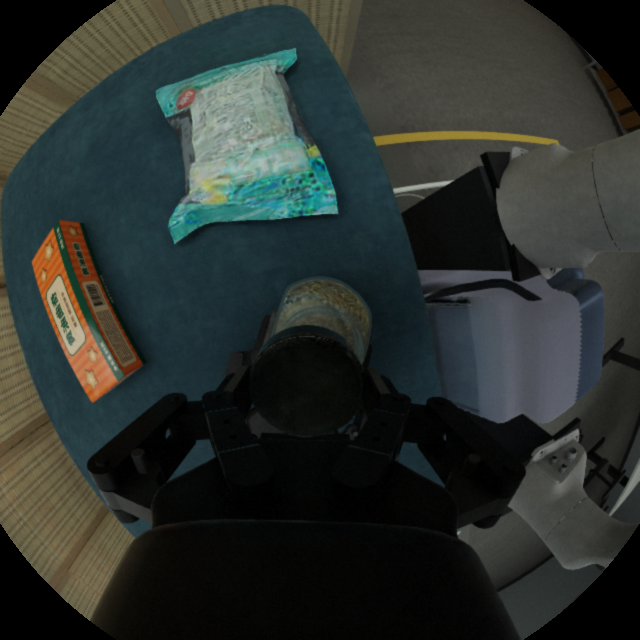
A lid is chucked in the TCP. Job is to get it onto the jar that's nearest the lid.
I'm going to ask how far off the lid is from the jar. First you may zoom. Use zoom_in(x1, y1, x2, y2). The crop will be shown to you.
zoom_in(220, 280, 400, 460)
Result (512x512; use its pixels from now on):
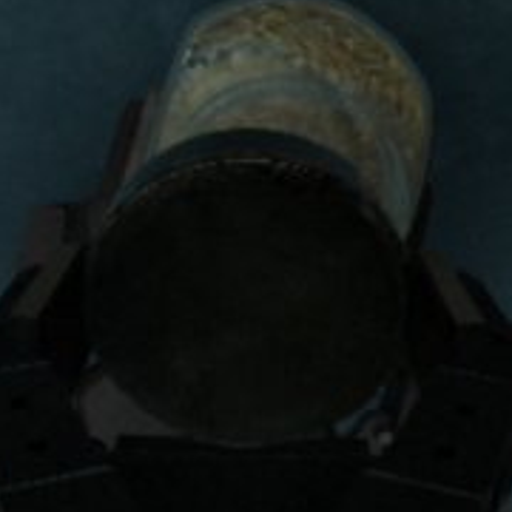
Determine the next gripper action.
Tilt the lid's rear end 5 degrees closer to the camera, pivoting on its leading end. Move the lid 8.0 mm right and 7.5 mm closer to the camera. Then push it straight on.
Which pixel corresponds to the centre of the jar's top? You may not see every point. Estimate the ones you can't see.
[283, 208]
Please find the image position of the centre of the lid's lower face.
[249, 276]
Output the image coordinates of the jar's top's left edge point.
[156, 211]
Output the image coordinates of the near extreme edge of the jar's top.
[280, 81]
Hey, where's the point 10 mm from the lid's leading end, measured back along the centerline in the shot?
[248, 298]
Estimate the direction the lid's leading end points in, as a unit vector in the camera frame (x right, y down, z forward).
[-0.03, -0.25, 0.97]
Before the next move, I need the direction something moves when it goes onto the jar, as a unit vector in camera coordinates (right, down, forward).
[-0.03, -0.18, 0.98]
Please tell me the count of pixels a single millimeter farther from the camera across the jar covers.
4.0
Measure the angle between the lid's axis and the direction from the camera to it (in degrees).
27
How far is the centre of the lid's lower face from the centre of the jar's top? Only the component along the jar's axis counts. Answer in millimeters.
22.7 mm
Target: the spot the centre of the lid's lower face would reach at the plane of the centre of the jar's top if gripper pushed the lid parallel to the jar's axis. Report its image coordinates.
[250, 239]
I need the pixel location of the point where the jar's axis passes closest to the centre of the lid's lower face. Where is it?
[286, 241]
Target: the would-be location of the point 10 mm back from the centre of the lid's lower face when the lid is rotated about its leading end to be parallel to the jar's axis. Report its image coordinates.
[249, 295]
